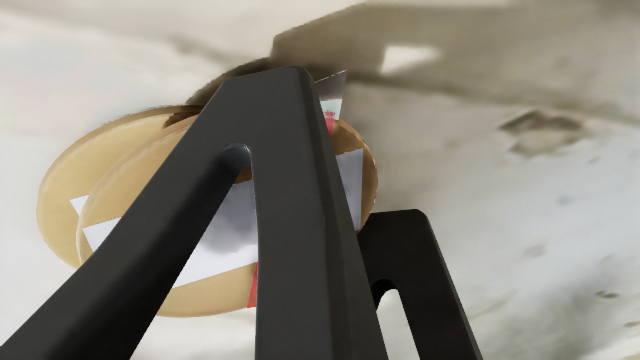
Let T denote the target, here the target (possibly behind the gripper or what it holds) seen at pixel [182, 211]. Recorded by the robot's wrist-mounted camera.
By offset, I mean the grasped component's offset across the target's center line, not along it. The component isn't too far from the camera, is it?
No, it isn't.

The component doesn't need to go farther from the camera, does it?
Yes, it does.

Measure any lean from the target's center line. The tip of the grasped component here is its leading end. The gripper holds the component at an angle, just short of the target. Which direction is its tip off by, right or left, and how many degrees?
Left, 6 degrees

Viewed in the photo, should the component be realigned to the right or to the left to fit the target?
Left

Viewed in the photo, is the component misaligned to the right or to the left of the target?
Right

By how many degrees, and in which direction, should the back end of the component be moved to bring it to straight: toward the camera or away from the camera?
2°, away from the camera

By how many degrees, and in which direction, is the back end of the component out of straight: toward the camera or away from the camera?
2°, toward the camera
